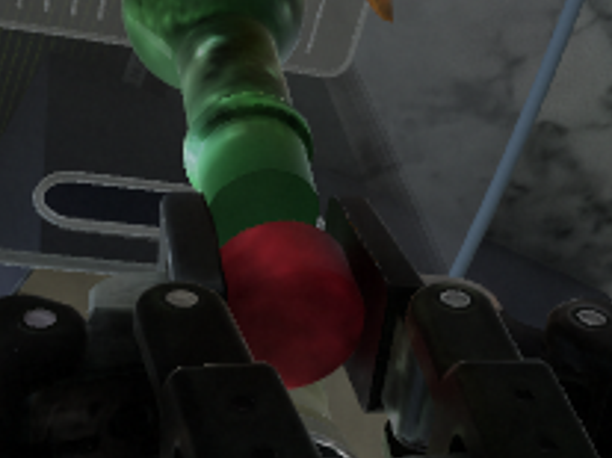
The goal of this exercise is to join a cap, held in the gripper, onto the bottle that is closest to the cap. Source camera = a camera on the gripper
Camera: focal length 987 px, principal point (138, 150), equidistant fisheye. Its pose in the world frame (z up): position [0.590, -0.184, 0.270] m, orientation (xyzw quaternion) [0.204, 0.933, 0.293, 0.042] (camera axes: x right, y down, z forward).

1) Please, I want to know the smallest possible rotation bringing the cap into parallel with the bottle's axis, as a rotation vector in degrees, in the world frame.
[-6, 4, 0]
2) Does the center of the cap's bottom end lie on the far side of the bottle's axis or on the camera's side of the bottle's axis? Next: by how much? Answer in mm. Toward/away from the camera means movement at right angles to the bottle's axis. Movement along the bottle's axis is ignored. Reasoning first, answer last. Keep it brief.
Leading end at (275, 282), bottle at (263, 216)
Gap along the axis ≈ 23.0 mm
Pushed straight on, it lands at (256, 197)
Its miss has a component of 20.1 px towards the camera
Scale that way ≈ 4.29 px/mm
Offset = 20.1 / 4.29 = 4.7 mm
Answer: camera's side, 4.7 mm
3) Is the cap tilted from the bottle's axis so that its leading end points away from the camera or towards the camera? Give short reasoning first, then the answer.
Leading end at (275, 282)
10 mm back along its center line: (287, 319)
If it were straight, that would be at (285, 325)
The difference has a component of 4.9 px towards the camera
At about 4.51 px/mm, that's 4.9 / 4.51 = 1.1 mm
Its rear end leans asin(1.1 / 10) = 6° that way, so its leading end points away from the camera
Answer: away
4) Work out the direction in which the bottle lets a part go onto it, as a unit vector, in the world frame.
[0.00, 0.00, -1.00]
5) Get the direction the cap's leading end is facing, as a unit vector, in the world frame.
[0.07, 0.10, -0.99]
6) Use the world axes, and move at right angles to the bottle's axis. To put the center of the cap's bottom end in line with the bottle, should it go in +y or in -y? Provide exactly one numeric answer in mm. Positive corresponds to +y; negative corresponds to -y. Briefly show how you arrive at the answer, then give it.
Move right ≈ 0.4 mm, along [-0.99, 0.17, 0.00]
Move away from the camera ≈ 4.7 mm, along [0.17, 0.99, 0.00]
y: 0.4 × 0.17 + 4.7 × 0.99 = 4.7 mm
Answer: +4.7
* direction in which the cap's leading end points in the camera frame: [-0.06, -0.46, 0.88]
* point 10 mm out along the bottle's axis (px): (271, 251)
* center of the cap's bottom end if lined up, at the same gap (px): (282, 302)
